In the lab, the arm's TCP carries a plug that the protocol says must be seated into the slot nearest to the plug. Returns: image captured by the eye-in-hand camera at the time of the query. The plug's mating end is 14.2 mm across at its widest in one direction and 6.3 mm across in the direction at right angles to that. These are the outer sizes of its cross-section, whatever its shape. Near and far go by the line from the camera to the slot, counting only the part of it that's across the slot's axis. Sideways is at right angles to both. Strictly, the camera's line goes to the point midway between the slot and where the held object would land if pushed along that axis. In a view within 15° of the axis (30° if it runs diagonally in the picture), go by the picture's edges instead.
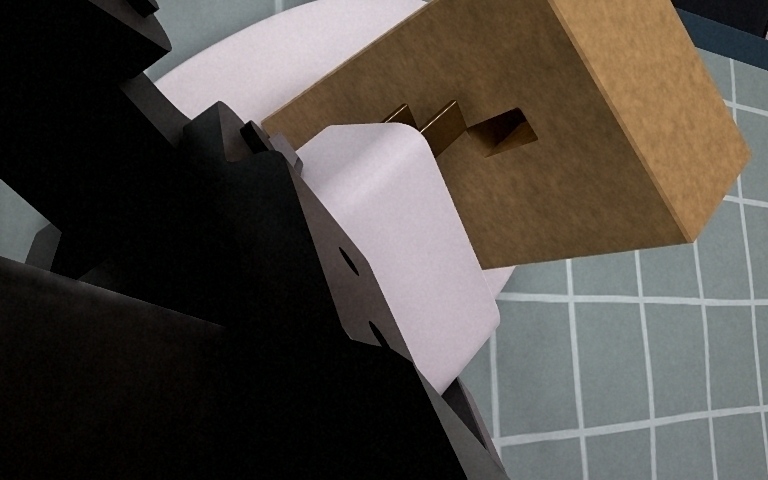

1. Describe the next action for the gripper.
Turn the plug 16 degrees anticlockwise, as seen from its back end. Move the plug 11 mm toward the bottom of the picture and 6 mm nearer to the camera. Then push it straight in.
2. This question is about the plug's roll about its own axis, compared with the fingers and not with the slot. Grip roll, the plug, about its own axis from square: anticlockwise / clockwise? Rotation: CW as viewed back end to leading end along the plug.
clockwise
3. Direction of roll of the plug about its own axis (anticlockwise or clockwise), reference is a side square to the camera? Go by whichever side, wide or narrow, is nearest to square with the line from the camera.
clockwise
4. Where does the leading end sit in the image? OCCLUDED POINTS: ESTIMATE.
(434, 115)
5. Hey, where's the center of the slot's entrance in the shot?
(500, 133)
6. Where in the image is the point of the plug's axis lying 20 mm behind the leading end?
(368, 173)
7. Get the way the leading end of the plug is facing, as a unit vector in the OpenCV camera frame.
[0.62, -0.60, 0.50]
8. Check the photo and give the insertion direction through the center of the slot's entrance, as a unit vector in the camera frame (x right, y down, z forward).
[0.63, -0.60, 0.49]
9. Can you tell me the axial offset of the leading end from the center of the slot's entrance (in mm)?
4
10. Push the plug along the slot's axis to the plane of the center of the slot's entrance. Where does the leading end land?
(446, 105)
